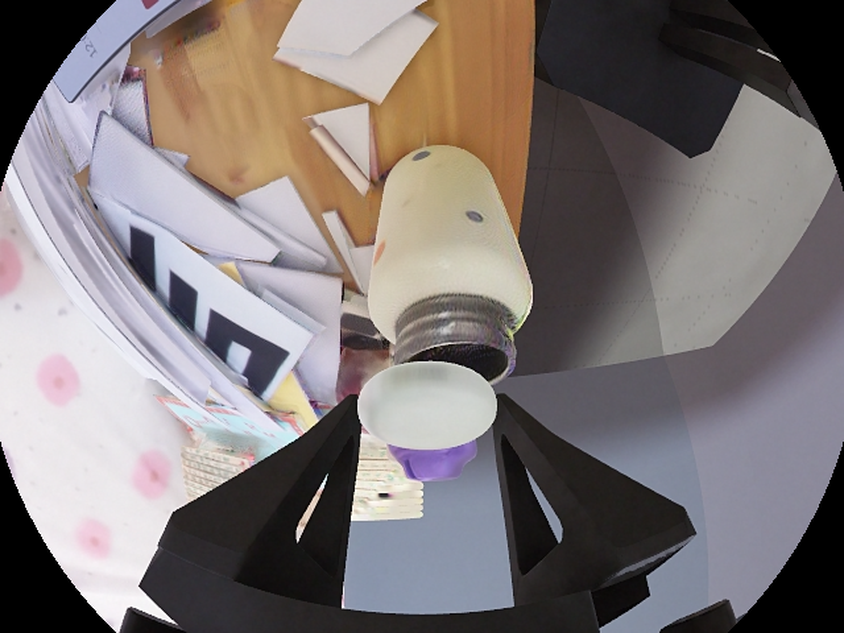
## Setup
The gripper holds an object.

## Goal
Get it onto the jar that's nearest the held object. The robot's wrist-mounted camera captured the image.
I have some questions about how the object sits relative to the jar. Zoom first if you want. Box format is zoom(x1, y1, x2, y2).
zoom(240, 190, 590, 540)
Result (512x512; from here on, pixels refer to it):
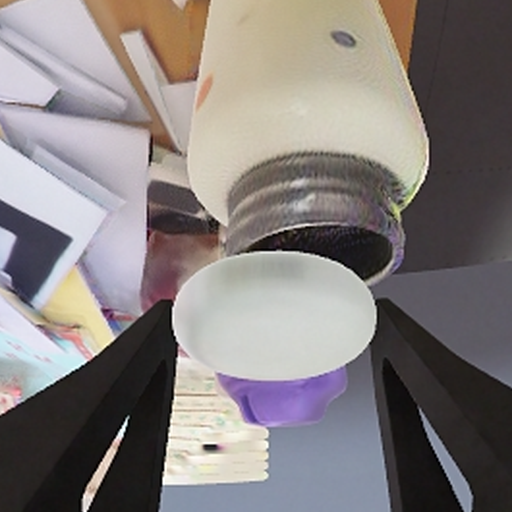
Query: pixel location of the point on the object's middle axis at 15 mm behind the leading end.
(274, 352)
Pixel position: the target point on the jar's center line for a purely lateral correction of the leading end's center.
(319, 298)
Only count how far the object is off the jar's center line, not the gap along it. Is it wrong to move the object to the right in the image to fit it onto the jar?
No
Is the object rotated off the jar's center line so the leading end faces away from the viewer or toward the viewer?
away
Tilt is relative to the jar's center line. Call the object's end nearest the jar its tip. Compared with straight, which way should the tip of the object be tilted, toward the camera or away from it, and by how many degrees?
Toward the camera, 10°
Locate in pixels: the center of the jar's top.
(317, 265)
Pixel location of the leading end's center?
(274, 299)
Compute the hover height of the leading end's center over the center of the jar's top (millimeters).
9.6 mm
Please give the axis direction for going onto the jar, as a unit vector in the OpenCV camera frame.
[-0.01, -0.81, 0.59]
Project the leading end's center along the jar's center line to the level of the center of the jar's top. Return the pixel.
(273, 266)
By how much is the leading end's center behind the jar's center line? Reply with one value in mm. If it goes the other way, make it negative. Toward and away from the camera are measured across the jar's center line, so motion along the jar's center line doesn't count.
-1.2
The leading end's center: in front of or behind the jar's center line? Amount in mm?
in front, 1.2 mm
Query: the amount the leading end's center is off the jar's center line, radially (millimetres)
11.9 mm
